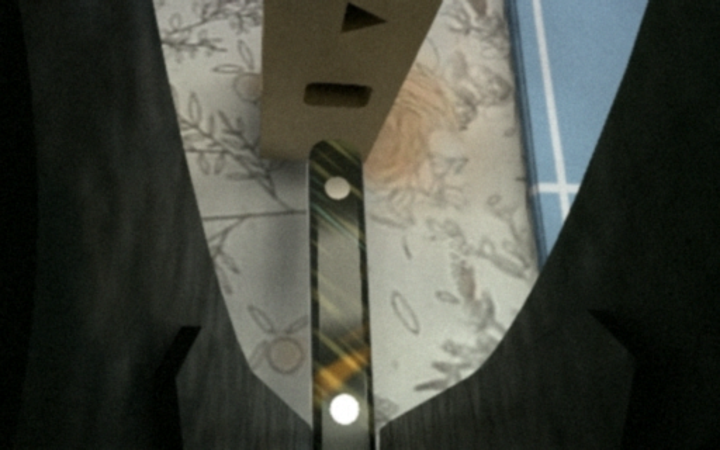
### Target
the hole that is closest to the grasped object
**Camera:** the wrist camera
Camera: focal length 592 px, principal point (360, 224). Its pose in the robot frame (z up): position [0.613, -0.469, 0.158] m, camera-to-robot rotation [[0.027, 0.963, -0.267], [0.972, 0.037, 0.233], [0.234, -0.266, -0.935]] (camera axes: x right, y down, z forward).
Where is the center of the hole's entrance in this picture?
(337, 95)

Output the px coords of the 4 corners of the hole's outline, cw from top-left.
(306, 81), (374, 85), (365, 108), (302, 105)

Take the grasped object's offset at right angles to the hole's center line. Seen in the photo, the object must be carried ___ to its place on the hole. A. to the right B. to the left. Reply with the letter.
A

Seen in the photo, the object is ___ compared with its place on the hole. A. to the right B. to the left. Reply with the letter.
B

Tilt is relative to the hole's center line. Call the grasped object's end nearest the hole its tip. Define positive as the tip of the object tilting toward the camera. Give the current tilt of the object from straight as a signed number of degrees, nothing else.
-8

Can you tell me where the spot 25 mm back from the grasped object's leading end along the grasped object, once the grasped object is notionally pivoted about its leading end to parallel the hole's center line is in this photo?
(335, 251)

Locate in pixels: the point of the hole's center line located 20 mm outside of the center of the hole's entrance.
(339, 179)

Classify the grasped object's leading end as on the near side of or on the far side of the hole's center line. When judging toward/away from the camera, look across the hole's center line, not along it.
Far side

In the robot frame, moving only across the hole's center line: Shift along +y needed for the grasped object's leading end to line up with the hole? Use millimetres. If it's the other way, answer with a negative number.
0

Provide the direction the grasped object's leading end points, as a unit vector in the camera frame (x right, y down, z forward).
[-0.05, -0.92, 0.40]

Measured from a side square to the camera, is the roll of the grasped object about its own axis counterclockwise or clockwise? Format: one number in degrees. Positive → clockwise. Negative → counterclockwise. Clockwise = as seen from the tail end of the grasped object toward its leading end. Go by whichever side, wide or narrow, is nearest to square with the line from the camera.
7

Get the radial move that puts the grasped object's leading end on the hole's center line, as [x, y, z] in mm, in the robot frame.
[0.0, -0.4, 7.3]

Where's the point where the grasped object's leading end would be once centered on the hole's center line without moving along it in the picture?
(338, 133)

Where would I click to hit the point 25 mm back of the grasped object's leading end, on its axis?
(336, 246)

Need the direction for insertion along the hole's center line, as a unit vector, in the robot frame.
[-1.00, 0.00, 0.00]

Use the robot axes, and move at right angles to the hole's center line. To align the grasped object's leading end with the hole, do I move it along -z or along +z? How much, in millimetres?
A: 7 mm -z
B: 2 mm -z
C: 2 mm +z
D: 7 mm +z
D

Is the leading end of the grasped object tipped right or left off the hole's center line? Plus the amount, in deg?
1 degree left

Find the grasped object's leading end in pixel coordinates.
(333, 146)

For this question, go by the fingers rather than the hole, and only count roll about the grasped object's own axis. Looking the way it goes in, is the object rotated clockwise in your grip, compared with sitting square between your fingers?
Yes

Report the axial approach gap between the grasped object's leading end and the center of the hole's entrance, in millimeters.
9

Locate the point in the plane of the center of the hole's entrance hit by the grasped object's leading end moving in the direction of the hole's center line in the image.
(333, 110)

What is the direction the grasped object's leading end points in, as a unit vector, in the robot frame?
[-0.99, 0.01, -0.14]
